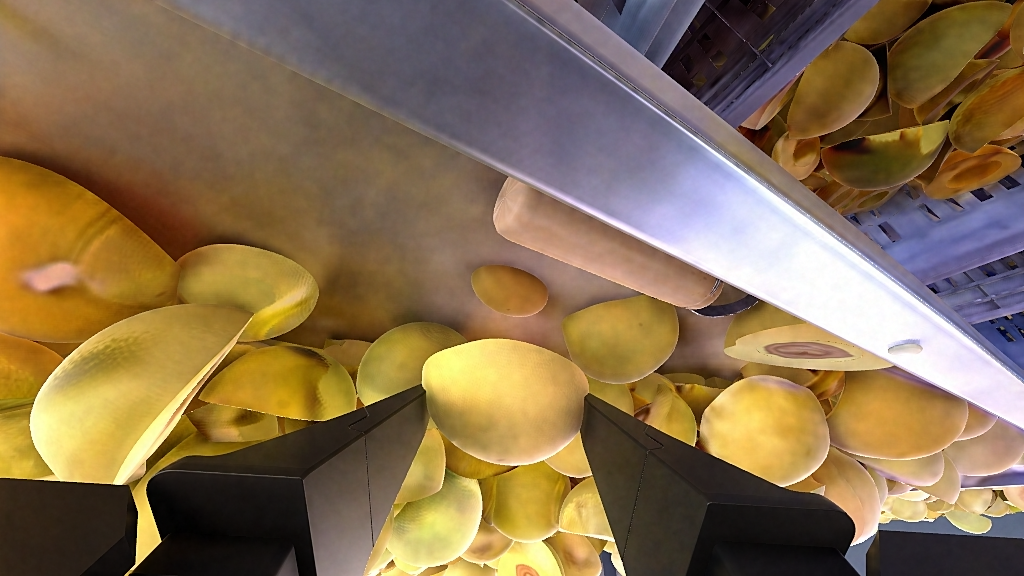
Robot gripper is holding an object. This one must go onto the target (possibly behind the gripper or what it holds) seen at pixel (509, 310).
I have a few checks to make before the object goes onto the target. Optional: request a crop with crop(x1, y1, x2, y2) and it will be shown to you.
crop(320, 260, 600, 540)
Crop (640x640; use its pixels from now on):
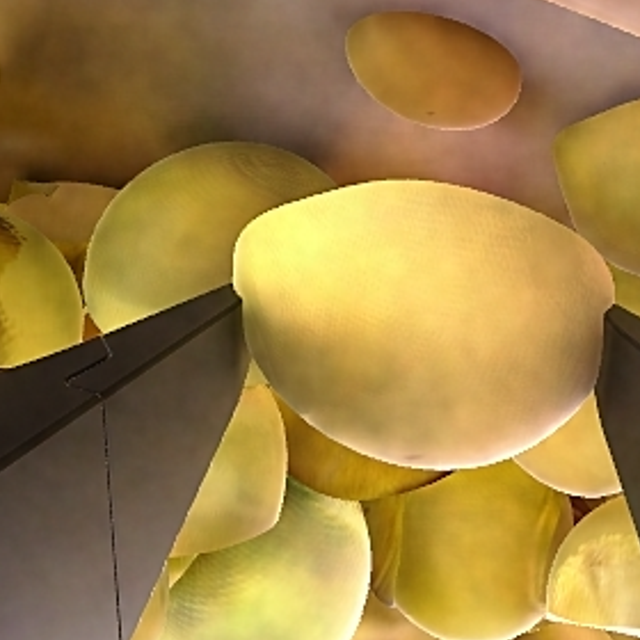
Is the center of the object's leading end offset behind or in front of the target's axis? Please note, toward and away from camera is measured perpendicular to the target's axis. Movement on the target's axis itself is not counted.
behind
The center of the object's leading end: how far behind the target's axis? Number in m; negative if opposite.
0.003
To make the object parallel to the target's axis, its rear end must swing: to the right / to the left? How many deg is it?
right, 1°
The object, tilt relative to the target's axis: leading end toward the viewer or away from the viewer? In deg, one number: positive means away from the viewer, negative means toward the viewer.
8
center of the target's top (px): (434, 114)
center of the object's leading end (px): (428, 284)
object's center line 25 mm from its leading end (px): (424, 430)
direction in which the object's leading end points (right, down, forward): [0.01, -0.72, 0.69]
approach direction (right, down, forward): [0.00, -0.82, 0.58]
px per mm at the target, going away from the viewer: 2.6
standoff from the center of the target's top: 0.034 m
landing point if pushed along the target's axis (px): (429, 122)
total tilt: 8°
